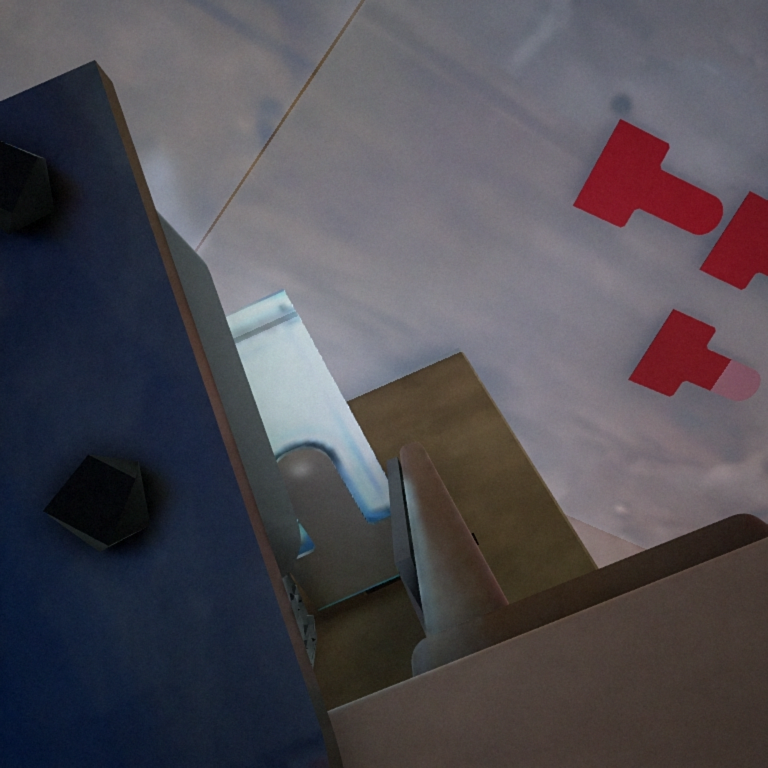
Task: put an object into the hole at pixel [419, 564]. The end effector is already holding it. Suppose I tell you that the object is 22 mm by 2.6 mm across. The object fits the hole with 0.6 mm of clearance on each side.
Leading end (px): [374, 583]
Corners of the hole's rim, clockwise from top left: [360, 583], [473, 532], [479, 544], [363, 596]
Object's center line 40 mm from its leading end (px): [283, 441]
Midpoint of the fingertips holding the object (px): [351, 546]
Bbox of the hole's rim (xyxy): [360, 532, 479, 596]
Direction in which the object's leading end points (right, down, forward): [0.33, 0.68, 0.65]
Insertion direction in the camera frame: [0.38, 0.80, 0.47]
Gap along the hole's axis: 3 mm
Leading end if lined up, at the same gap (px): [413, 552]
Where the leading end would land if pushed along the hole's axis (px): [380, 595]
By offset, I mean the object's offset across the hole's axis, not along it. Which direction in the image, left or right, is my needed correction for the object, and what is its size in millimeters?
Right, 9 mm
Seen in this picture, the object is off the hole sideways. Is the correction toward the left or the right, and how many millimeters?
Toward the right, 9 mm
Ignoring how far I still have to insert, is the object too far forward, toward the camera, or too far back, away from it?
It's too far forward.
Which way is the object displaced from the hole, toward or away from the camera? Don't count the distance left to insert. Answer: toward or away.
toward
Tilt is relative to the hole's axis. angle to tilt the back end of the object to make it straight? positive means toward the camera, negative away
-13°
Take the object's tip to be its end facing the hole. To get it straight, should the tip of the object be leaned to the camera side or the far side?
Lean it 13° to the camera side.
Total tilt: 13 degrees
